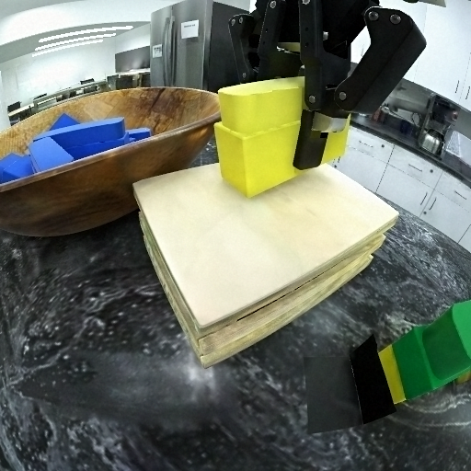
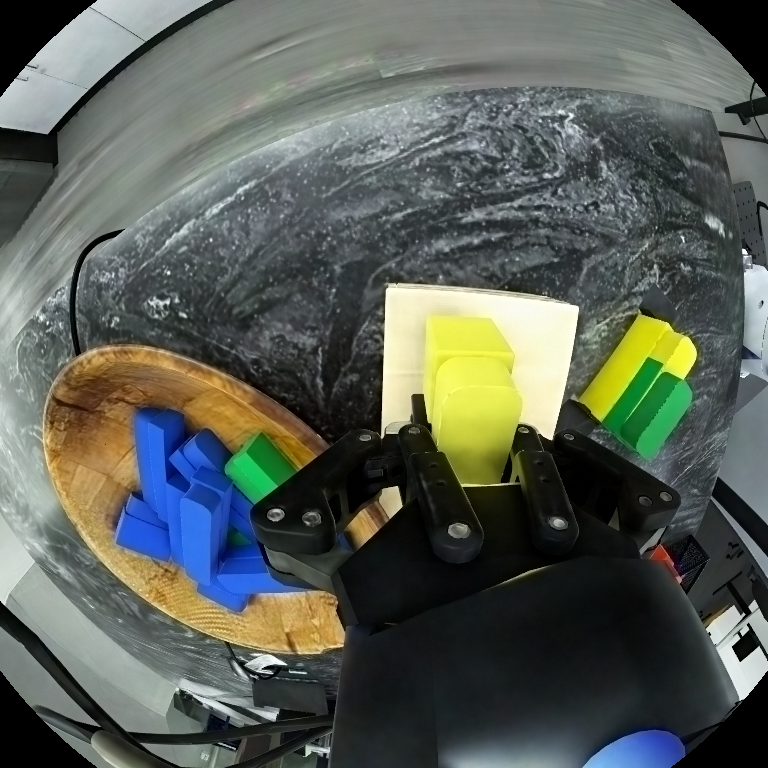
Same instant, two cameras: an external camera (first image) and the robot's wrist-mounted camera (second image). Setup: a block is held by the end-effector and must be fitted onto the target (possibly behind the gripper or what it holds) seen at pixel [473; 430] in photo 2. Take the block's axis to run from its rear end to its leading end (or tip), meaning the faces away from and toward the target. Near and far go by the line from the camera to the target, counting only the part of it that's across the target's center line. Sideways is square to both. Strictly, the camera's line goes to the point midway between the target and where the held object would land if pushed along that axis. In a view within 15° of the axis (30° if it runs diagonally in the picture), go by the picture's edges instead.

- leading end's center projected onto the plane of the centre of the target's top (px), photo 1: (286, 175)
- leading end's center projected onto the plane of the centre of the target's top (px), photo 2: (448, 393)
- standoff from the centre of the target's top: 10.4 mm

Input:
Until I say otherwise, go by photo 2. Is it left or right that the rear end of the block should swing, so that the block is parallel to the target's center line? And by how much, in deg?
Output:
right, 5 deg

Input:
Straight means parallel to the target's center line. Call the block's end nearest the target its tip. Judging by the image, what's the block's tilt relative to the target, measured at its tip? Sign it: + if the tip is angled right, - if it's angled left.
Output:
5°
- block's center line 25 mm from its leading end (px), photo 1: (290, 130)

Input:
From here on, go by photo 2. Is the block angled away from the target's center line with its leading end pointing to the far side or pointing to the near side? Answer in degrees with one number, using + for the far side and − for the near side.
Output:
-10

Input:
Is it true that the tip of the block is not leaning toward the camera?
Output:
No
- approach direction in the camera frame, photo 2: [0.04, -0.35, 0.93]

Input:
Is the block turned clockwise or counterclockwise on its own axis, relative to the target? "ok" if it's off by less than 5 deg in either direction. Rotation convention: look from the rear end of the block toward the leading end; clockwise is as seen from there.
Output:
ok
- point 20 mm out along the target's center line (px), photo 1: (284, 165)
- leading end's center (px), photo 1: (289, 162)
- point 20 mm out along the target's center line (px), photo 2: (481, 447)

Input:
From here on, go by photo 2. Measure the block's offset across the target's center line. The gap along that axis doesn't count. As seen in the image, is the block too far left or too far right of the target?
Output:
Too far left

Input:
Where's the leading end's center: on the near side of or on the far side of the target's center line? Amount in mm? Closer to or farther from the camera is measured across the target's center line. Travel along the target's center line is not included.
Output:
near side, 28.8 mm

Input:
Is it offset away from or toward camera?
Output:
Toward
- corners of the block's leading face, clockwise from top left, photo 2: (426, 315), (492, 317), (467, 463), (417, 463)
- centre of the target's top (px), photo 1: (278, 193)
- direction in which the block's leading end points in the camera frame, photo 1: [0.09, 0.67, 0.74]
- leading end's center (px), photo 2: (451, 400)
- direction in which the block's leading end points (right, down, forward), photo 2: [0.05, -0.52, 0.85]
